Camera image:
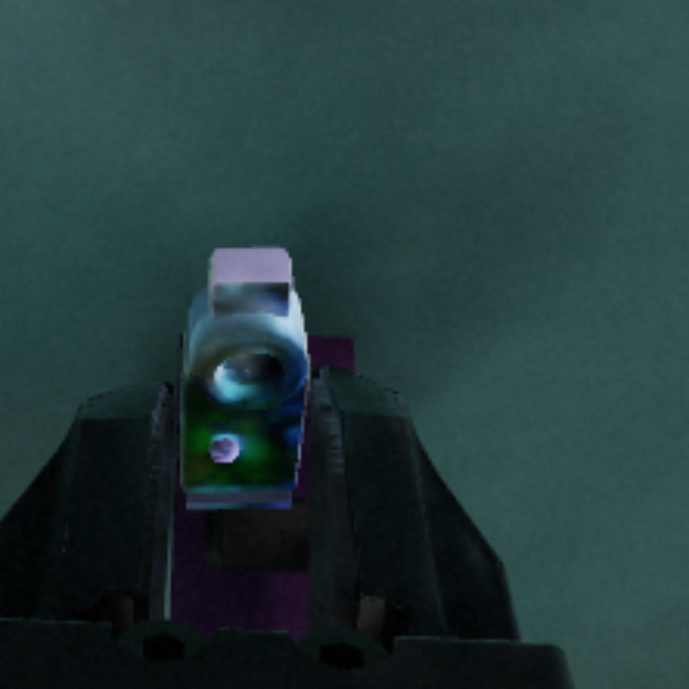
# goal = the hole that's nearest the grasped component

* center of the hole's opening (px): [274, 533]
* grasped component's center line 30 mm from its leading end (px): [251, 293]
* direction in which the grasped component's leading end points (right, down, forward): [-0.04, 0.76, 0.65]
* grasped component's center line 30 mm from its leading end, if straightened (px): [245, 290]
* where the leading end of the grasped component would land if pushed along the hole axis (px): [234, 533]
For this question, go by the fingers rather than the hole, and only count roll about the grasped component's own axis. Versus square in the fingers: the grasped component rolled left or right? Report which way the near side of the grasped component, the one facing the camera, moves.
right
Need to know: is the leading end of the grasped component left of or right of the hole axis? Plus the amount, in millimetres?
left, 4.6 mm
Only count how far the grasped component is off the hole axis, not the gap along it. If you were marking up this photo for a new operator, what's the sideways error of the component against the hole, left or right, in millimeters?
Left, 4.6 mm
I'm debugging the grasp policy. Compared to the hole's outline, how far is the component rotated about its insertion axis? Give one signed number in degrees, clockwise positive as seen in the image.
-3°
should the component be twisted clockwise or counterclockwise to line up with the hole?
clockwise
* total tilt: 1°
